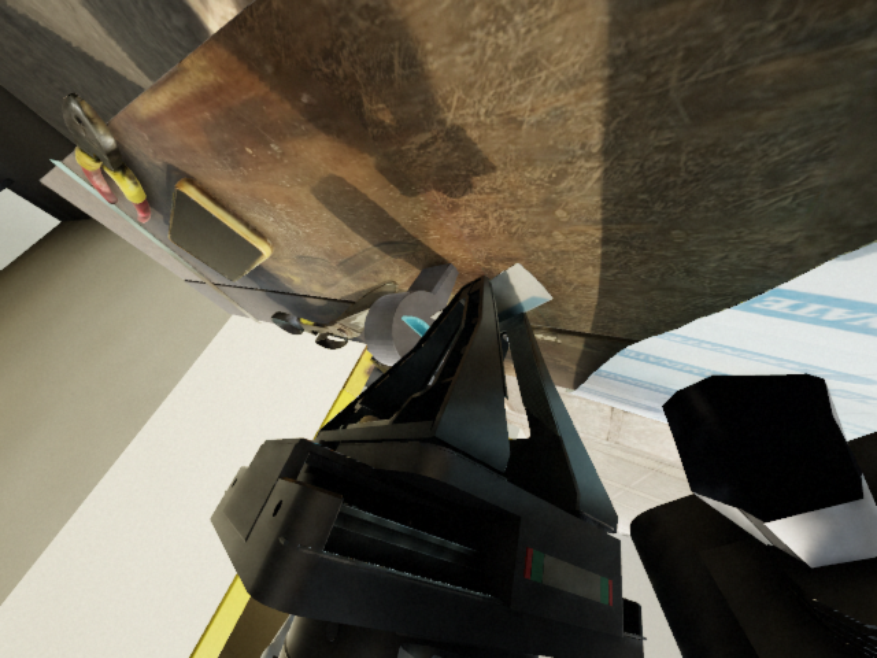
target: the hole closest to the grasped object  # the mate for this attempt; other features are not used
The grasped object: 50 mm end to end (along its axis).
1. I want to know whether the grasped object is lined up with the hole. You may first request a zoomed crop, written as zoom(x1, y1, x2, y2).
zoom(330, 190, 600, 460)
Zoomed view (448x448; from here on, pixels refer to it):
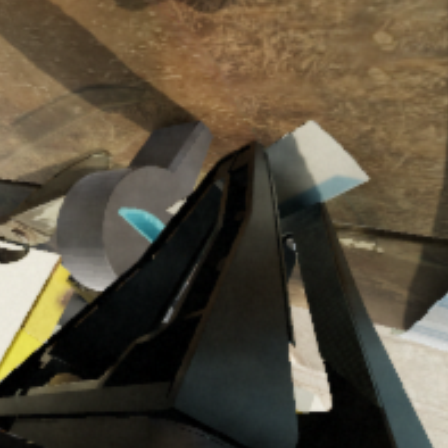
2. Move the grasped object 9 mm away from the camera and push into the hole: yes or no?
No. Swing the grasped object's rear end 21.4° down in the image, pivoting on its leading end. Then make that move, and push it straight in.
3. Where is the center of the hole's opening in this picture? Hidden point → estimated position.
[155, 231]
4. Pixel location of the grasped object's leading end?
[195, 229]
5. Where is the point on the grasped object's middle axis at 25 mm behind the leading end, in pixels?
[259, 193]
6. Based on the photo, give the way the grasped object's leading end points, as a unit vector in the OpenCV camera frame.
[-0.65, 0.37, 0.66]
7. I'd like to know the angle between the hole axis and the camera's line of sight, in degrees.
42.0°
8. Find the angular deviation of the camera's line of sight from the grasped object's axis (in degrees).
50.1°
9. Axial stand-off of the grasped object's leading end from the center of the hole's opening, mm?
28 mm
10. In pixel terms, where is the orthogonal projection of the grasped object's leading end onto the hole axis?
[215, 230]
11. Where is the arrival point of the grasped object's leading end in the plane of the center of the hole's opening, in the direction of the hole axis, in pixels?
[135, 229]
